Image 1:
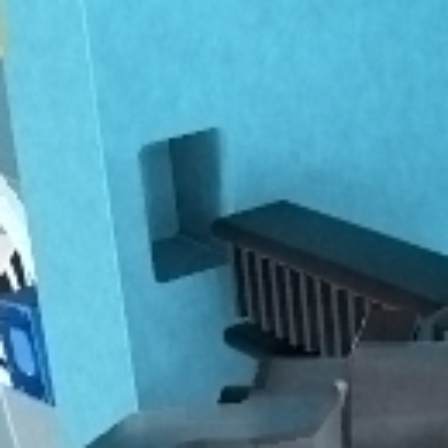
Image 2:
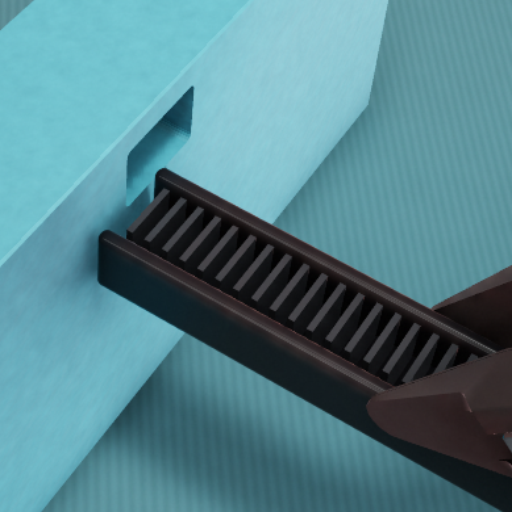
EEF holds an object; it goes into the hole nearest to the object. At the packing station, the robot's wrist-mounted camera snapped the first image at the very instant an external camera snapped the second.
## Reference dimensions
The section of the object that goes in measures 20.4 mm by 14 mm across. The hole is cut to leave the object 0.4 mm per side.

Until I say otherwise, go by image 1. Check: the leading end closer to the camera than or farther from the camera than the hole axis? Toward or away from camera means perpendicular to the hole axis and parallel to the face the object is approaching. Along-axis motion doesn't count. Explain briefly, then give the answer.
Image 1: leading end at (252, 271), hole at (190, 205)
Image 2: leading end at (128, 223), hole at (160, 145)
Let g be the gap along the axis, d the offset away from image 1's camera, and s the offset downward in image 1
s ≈ 5.6 mm
In image 1 it looks 12.3 mm out along the axis: 0.54 g + 0.84 d - 0.02 s = 12.3
In image 2 it looks 1.3 mm out along the axis: 0.94 g + 0.12 d - 0.33 s = 1.3
Solving: g = 1.6 mm, d = 13.8 mm
Final answer: Farther
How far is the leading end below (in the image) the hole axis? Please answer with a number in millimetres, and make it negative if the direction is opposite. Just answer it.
5.6
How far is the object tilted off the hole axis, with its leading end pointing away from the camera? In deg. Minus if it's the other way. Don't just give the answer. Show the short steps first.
Leading end at (252, 271)
20 mm back along its center line: (330, 304)
If it were straight, that would be at (329, 304)
The difference has a component of 1.2 px farther from the camera
At about 5.53 px/mm, that's 1.2 / 5.53 = 0.2 mm
Its rear end leans asin(0.2 / 20) = 1° that way, so its leading end points closer to the camera
Final answer: -1
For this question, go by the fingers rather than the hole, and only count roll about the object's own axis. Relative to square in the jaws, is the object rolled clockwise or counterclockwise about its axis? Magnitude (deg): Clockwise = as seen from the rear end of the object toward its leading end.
1° counterclockwise
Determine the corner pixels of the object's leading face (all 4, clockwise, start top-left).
(206, 218), (284, 196), (295, 320), (220, 346)
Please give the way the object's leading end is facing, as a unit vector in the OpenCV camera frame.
[-0.57, -0.26, 0.78]
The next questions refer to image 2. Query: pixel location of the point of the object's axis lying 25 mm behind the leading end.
(247, 288)
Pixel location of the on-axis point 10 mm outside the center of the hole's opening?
(207, 170)
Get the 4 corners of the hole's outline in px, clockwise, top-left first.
(194, 82), (190, 137), (125, 209), (127, 154)
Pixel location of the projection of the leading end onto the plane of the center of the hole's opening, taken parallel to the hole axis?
(120, 219)
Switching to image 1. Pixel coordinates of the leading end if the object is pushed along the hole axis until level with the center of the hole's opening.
(246, 268)
